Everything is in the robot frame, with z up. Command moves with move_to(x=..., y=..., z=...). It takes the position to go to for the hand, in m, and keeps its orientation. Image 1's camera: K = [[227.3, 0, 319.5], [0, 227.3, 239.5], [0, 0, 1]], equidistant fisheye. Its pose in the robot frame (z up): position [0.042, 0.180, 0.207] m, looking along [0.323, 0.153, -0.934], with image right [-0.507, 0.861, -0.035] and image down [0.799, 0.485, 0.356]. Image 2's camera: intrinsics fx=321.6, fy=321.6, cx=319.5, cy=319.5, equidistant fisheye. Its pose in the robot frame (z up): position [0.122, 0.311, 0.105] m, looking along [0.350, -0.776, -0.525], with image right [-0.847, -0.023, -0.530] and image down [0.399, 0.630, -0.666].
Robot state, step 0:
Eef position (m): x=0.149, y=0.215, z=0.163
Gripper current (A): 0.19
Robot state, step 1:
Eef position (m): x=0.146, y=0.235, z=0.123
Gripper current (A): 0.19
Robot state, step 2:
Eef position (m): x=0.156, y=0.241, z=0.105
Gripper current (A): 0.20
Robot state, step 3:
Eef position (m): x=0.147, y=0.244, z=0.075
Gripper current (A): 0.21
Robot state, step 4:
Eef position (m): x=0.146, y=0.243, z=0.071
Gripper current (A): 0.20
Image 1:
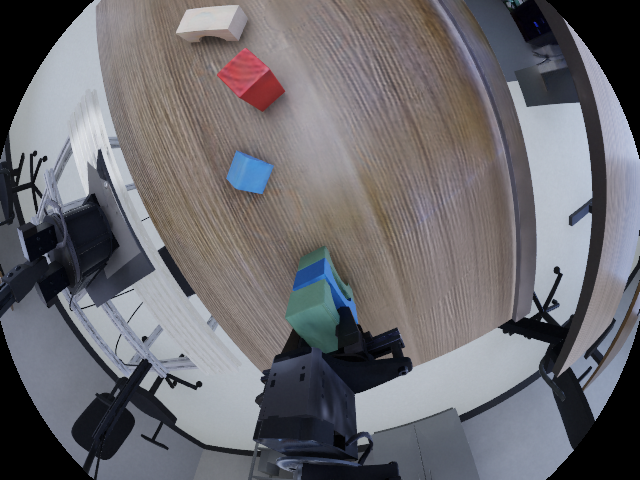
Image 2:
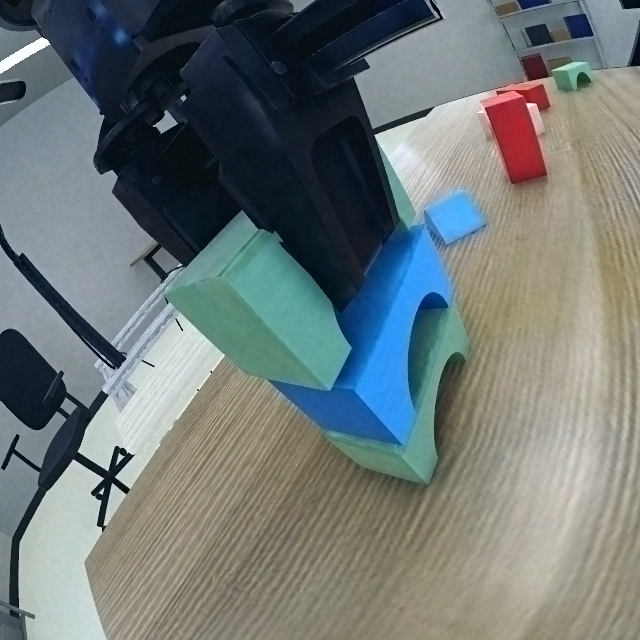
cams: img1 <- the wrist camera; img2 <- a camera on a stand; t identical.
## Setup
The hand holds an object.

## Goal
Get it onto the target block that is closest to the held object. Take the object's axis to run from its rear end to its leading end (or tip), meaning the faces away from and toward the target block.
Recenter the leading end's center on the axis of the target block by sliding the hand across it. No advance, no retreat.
move_to(x=0.144, y=0.242, z=0.071)
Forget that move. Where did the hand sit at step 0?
x=0.149, y=0.215, z=0.163
